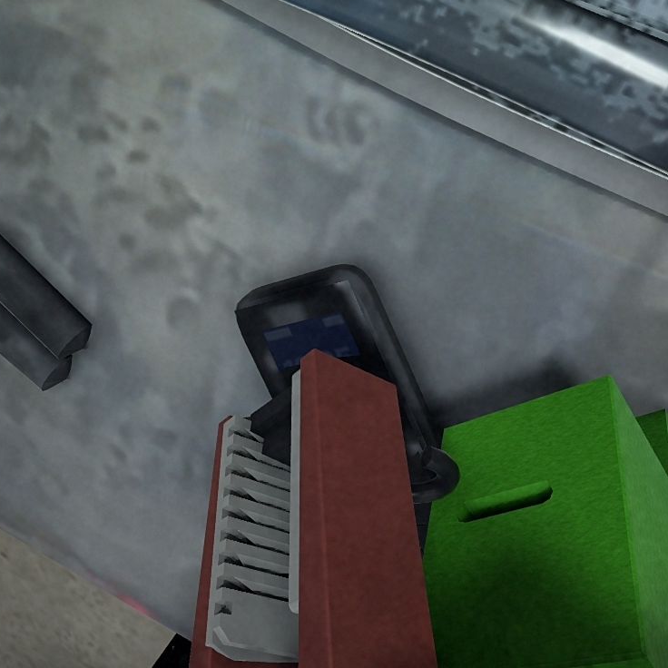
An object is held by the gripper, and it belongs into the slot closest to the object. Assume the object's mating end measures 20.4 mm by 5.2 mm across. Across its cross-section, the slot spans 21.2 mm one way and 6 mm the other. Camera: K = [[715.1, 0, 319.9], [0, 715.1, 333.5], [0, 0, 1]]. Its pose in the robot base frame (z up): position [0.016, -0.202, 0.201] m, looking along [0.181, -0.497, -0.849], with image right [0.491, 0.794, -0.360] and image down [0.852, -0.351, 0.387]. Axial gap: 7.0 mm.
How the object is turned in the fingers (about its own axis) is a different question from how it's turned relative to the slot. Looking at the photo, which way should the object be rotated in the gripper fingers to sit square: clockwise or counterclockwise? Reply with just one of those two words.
counterclockwise
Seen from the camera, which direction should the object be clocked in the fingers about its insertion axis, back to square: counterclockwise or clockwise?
counterclockwise
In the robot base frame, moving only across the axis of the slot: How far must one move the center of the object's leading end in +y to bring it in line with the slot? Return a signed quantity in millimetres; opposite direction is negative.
9.4
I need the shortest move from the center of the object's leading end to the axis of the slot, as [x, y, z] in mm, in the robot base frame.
[-0.1, 9.4, -0.6]
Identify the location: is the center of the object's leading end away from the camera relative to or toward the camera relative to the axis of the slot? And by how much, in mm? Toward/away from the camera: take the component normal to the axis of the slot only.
4.1 mm away
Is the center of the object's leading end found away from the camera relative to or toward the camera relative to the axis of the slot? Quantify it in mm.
4.1 mm away
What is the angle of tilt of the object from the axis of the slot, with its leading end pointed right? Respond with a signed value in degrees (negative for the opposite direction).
21
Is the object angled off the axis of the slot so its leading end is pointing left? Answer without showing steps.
No
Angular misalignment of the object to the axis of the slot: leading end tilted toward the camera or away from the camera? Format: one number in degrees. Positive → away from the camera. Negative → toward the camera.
8
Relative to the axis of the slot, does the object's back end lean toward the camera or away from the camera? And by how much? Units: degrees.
8 degrees toward
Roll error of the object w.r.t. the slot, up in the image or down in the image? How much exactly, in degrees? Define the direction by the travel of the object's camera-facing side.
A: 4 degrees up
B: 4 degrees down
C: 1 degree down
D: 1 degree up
B
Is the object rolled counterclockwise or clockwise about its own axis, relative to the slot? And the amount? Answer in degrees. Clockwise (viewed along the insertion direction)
4 degrees clockwise
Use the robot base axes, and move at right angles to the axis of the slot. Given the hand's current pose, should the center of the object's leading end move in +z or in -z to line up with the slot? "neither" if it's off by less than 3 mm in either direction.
neither
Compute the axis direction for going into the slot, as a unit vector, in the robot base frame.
[0.98, 0.00, -0.21]
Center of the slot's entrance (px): (503, 502)
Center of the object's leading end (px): (445, 492)
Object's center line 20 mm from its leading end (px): (372, 456)
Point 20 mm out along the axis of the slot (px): (455, 433)
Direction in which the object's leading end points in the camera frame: [0.79, 0.45, 0.43]
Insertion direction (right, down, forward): [0.55, 0.75, 0.35]
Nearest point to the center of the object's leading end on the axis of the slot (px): (487, 478)
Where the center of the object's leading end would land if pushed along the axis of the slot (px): (461, 514)
